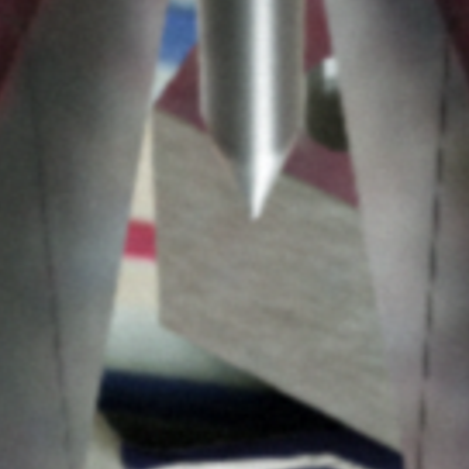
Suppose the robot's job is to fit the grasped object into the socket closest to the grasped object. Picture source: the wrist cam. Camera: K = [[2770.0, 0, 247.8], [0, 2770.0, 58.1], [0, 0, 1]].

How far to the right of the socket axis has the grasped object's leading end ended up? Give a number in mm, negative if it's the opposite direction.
-7.3
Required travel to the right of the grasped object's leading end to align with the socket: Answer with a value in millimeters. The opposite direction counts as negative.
+7.3
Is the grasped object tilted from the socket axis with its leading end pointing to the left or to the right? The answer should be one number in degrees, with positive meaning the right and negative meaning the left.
+1
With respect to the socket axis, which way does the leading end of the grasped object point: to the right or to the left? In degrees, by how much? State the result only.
right, 1°
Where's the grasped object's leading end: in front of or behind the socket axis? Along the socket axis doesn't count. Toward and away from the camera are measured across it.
in front
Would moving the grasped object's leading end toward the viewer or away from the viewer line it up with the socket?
away
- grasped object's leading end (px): [253, 213]
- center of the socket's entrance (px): [351, 103]
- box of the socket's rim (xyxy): [294, 54, 408, 153]
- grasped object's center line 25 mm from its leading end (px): [251, 47]
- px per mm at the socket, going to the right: 12.5
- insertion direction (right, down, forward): [-0.01, 0.53, 0.85]
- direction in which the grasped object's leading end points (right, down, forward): [0.01, 0.52, 0.86]
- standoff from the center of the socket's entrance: 0.3 mm
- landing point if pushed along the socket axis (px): [253, 215]
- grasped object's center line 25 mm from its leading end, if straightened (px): [257, 42]
